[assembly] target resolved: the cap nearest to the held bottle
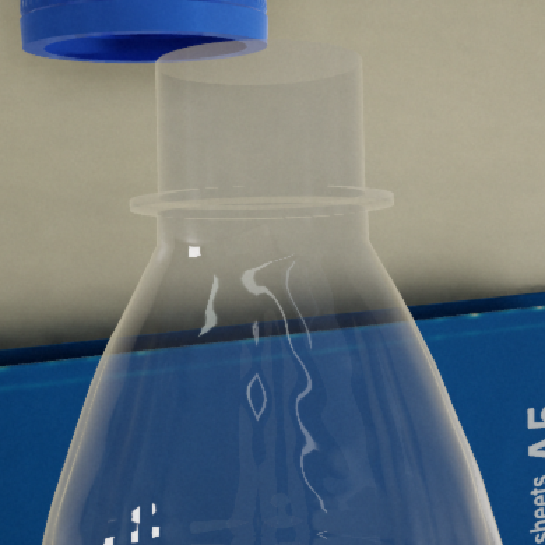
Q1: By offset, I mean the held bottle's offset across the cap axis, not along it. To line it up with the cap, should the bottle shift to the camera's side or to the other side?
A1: the other side
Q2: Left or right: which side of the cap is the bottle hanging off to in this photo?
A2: right
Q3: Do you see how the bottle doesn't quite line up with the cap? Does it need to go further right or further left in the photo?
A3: It needs to go further left.
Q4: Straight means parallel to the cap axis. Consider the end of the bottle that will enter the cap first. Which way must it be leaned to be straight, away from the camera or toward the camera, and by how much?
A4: Toward the camera, 6°
